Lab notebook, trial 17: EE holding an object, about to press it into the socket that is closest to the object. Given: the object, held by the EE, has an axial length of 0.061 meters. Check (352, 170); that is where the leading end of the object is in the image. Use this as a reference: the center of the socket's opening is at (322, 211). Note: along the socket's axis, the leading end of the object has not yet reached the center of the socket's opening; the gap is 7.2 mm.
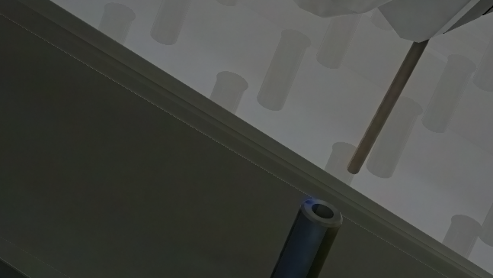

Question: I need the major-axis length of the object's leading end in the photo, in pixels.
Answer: 13
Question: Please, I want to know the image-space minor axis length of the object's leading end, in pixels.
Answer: 7
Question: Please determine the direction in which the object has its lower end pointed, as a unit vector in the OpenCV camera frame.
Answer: [-0.39, 0.75, 0.54]
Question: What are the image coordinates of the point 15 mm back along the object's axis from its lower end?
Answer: (391, 96)
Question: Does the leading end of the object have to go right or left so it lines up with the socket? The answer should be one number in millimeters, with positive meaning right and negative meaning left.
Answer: -2
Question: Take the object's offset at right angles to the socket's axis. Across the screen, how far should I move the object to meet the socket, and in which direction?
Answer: 2 mm to the left
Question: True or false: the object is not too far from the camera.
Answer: False
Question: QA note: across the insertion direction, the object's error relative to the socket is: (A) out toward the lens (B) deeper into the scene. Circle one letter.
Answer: B
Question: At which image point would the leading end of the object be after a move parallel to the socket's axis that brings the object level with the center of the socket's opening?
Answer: (336, 206)
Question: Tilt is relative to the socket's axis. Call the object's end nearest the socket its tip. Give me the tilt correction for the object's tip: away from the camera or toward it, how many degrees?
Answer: Toward the camera, 2°
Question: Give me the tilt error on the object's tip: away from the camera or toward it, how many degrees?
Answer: Away from the camera, 2°
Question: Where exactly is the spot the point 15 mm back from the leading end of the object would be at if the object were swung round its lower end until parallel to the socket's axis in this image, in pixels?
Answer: (386, 92)
